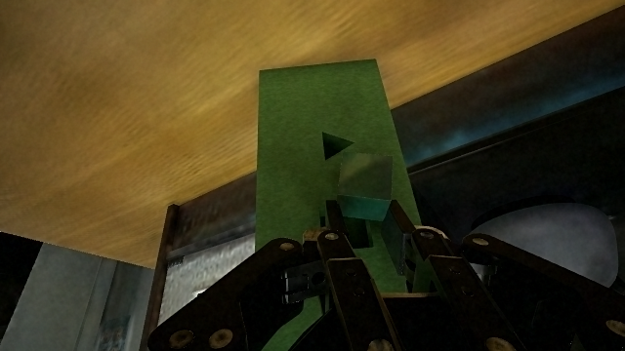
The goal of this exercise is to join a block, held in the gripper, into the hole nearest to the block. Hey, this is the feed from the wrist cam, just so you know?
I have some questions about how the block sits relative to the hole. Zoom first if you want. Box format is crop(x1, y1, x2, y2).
crop(290, 120, 440, 270)
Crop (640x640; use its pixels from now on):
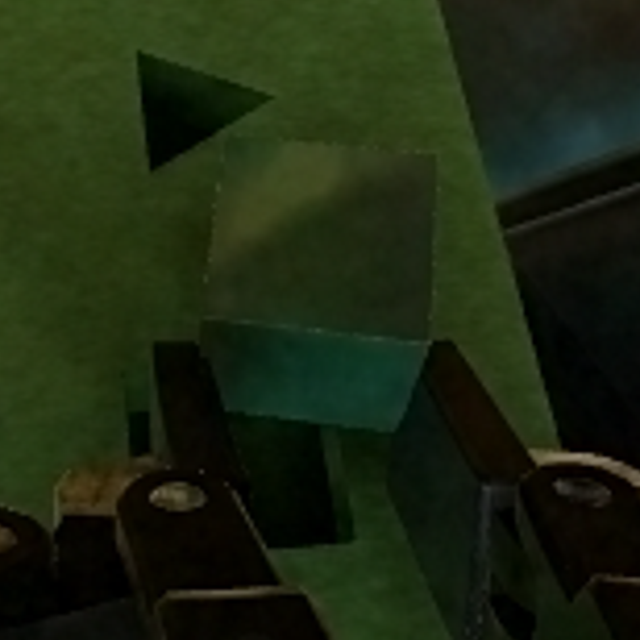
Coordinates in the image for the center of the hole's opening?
[234, 451]
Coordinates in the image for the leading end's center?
[305, 332]
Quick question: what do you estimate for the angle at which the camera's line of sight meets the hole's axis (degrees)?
23
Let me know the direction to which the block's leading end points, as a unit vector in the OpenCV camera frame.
[0.05, 0.51, 0.86]
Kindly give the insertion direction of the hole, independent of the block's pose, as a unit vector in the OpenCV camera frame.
[0.06, 0.53, 0.85]
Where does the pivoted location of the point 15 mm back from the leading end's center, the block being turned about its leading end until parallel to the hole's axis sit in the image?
[313, 273]
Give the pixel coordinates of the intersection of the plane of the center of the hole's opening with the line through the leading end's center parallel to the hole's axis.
[299, 369]
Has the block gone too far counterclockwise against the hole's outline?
No
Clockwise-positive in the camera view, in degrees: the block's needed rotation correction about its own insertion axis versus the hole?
-13°
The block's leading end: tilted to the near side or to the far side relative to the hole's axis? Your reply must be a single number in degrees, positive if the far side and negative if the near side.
+1
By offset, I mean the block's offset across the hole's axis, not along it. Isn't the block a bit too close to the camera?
No
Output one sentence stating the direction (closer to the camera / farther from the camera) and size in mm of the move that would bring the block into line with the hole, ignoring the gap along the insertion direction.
Move it 13.2 mm closer to the camera.
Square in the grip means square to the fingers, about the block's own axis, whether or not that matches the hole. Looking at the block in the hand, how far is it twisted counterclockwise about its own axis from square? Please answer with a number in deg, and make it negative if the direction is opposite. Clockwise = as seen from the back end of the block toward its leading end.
-10
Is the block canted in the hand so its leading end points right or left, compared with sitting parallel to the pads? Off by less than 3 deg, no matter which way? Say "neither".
Right
